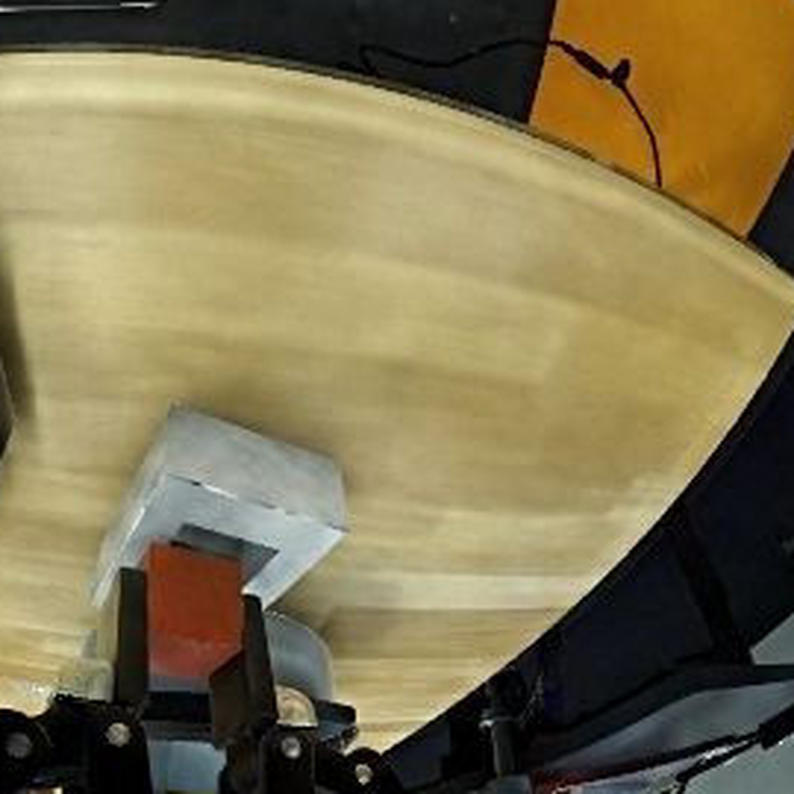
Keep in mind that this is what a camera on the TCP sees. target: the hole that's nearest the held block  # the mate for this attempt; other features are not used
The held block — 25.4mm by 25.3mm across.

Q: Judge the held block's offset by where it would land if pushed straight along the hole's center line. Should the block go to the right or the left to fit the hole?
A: It should go to the right.
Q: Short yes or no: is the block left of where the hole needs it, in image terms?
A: Yes
